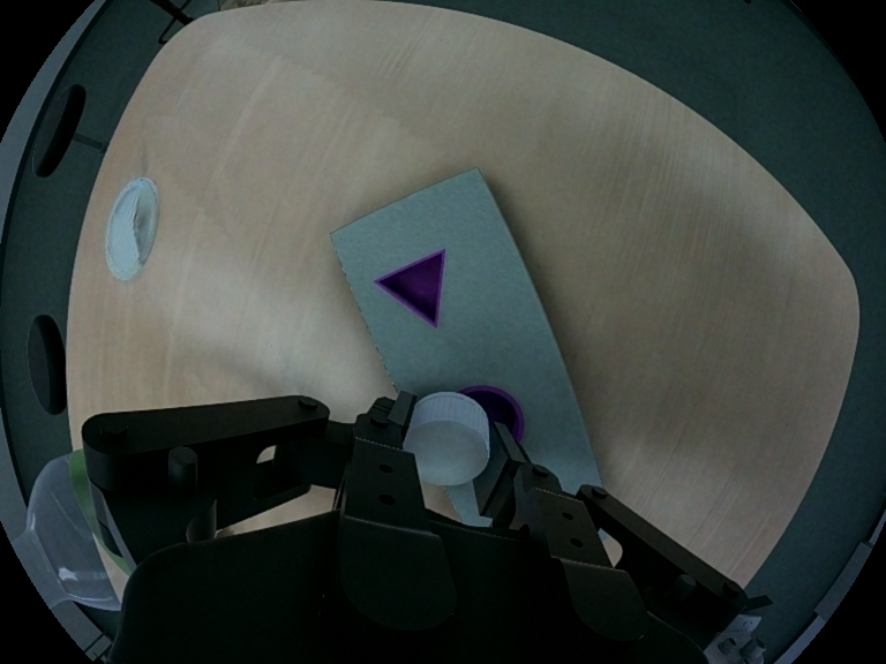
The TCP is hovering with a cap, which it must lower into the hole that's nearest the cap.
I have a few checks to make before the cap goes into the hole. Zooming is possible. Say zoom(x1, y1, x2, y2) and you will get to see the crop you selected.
zoom(340, 290, 600, 550)
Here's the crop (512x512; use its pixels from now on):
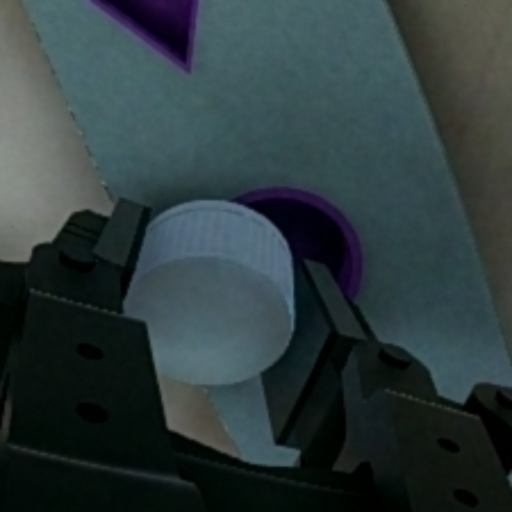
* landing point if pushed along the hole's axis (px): [214, 250]
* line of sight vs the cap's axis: 35.2°
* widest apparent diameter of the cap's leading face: 158 px
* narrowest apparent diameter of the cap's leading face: 128 px
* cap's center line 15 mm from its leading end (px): [206, 316]
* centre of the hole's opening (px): [276, 271]
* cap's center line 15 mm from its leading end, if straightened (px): [209, 299]
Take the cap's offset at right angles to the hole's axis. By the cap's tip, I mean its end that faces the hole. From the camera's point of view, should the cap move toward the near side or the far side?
Toward the far side.
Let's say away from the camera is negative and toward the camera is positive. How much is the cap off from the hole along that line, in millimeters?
+5.5 mm
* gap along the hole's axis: 10.5 mm
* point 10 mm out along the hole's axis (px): [279, 289]
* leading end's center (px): [212, 268]
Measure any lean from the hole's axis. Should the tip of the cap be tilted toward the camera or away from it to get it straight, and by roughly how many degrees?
Away from the camera, 13.7°
